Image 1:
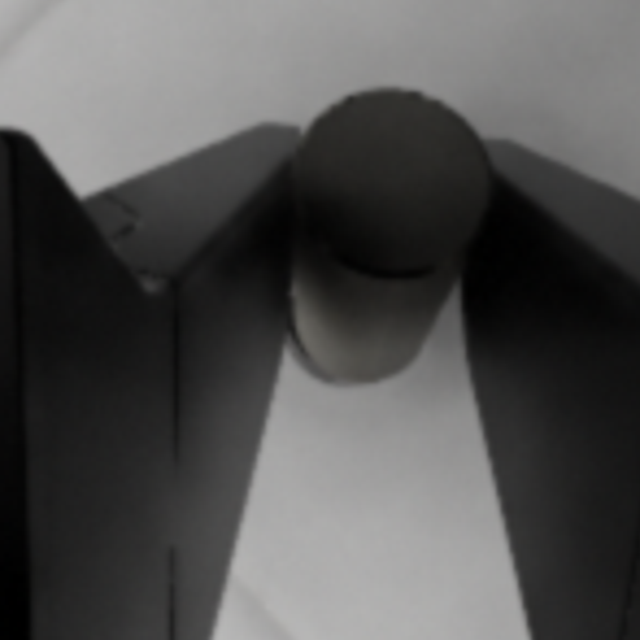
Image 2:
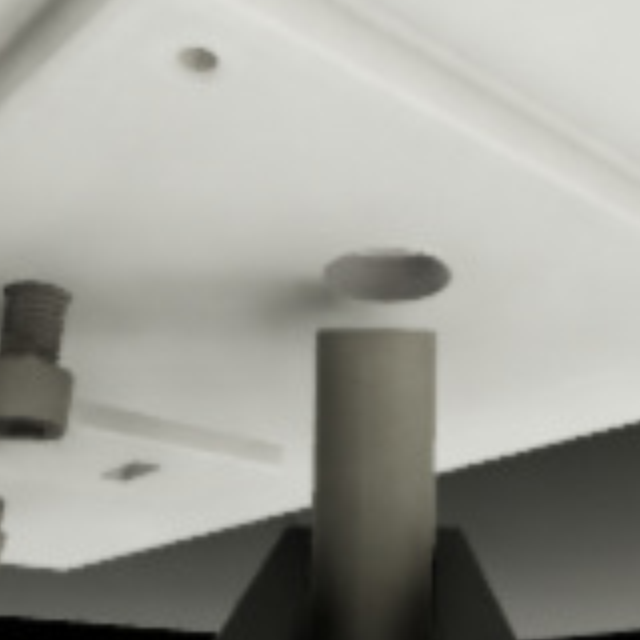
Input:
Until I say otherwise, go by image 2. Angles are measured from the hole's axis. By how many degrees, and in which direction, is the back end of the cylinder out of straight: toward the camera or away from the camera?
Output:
22°, away from the camera
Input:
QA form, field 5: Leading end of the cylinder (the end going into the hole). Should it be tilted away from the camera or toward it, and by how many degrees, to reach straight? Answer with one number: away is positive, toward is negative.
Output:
22°
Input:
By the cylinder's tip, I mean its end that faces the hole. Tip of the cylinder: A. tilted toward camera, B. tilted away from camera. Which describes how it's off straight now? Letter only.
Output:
A
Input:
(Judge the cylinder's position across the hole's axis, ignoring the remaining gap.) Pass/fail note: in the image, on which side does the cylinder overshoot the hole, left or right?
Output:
Left
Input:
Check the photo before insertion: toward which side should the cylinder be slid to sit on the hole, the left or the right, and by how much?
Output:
The right, 1.3 mm
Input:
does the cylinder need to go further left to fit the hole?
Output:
no
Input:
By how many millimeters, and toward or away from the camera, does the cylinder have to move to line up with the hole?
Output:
1.6 mm toward the camera.
